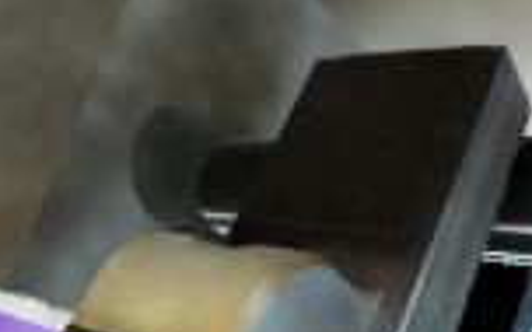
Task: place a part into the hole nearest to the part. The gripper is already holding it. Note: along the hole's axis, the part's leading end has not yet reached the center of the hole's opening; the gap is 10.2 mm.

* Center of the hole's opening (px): (179,164)
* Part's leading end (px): (230,186)
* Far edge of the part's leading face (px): (262,187)
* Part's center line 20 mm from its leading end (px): (366,193)
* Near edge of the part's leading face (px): (195,186)
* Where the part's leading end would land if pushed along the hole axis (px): (173,184)
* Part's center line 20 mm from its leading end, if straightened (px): (367,193)
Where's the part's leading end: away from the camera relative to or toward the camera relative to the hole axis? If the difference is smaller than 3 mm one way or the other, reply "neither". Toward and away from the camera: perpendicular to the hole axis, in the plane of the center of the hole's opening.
neither
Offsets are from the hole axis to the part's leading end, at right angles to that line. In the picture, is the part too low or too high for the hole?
It's too low in the picture.
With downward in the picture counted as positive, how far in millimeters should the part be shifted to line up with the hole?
-3 mm
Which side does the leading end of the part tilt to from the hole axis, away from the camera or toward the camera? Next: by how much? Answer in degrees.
1° away
